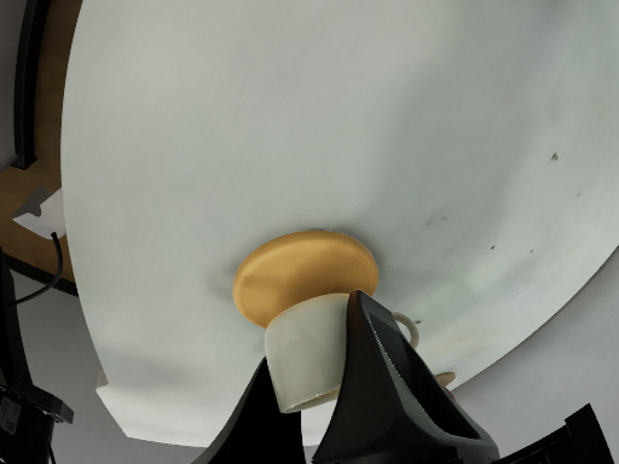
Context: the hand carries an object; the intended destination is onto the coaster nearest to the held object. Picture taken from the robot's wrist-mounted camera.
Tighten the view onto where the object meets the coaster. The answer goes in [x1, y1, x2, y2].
[180, 120, 450, 390]
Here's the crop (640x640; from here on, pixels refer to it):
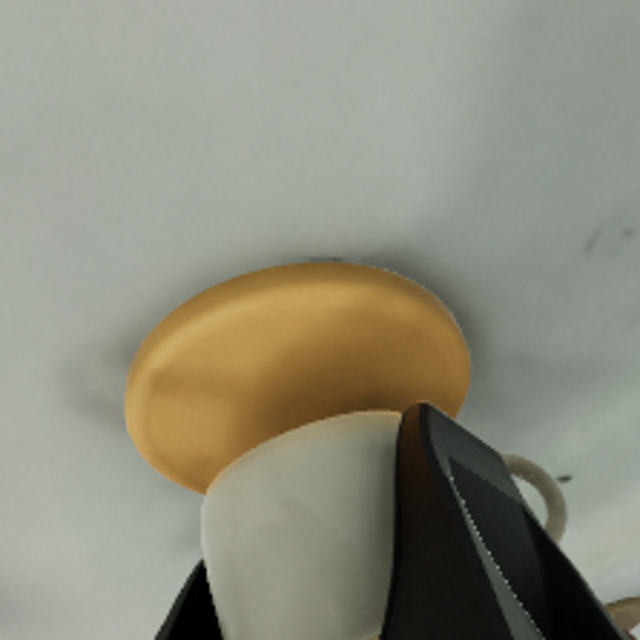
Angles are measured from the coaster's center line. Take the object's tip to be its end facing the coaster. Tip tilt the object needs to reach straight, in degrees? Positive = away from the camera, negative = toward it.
+10°
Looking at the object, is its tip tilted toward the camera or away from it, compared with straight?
toward
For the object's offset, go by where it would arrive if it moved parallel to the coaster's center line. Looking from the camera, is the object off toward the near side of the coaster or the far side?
Far side
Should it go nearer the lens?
Yes
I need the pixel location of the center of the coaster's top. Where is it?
(303, 415)
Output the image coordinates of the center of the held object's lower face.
(312, 464)
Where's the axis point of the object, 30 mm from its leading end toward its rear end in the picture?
(364, 599)
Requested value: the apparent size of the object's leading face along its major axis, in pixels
220 px
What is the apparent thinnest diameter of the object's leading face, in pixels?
81 px
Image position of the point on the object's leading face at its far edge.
(316, 499)
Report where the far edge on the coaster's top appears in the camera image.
(320, 498)
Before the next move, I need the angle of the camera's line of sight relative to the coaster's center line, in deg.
54°
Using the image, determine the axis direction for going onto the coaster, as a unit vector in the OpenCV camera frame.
[-0.16, -0.64, 0.75]
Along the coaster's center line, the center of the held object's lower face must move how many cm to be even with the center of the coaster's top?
1.0 cm
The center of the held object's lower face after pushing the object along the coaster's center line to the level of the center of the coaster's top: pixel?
(303, 424)
